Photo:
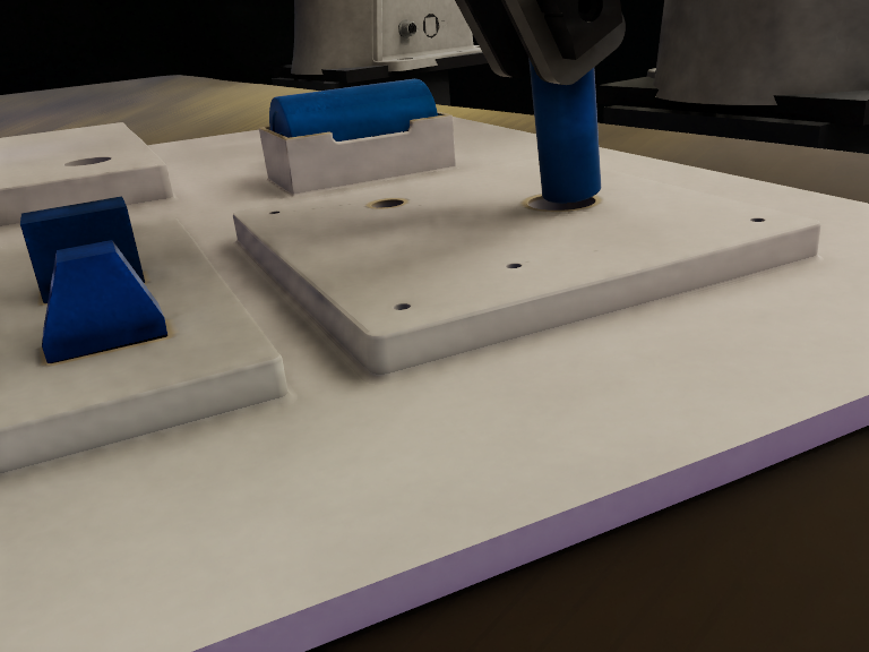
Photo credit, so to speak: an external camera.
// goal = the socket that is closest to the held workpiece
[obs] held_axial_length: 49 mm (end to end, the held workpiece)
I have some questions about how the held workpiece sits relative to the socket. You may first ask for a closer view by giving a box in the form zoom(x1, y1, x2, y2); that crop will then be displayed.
zoom(480, 80, 670, 270)
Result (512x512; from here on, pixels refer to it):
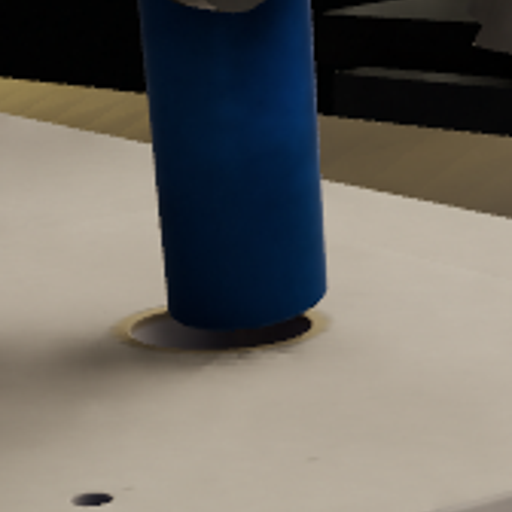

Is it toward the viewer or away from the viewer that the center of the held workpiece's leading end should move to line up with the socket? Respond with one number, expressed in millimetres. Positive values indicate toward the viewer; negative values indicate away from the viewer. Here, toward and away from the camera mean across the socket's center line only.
-3

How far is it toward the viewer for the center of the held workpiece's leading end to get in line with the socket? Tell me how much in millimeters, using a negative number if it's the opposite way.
-3

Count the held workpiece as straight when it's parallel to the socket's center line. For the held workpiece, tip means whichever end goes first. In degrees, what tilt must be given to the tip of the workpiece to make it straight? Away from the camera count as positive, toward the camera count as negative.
-6°

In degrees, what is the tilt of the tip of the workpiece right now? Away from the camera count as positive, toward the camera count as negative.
+6°

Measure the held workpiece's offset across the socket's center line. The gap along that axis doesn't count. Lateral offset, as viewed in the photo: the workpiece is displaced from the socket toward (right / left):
Right

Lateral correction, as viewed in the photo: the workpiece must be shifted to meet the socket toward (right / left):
Left

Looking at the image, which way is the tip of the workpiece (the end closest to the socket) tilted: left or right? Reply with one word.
right

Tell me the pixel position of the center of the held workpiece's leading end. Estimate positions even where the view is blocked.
(248, 305)

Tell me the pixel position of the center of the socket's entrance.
(219, 325)

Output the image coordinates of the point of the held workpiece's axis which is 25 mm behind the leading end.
(226, 47)

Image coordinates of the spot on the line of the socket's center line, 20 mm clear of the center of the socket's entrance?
(217, 121)

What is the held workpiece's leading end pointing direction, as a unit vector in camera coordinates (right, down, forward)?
[0.16, 0.87, 0.46]

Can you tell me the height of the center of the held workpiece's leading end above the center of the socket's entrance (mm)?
3 mm

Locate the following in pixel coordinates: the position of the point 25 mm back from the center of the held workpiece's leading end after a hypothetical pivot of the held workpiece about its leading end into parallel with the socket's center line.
(245, 40)

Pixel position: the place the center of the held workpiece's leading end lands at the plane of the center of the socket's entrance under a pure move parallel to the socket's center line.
(248, 333)

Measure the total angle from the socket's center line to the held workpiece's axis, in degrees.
7°
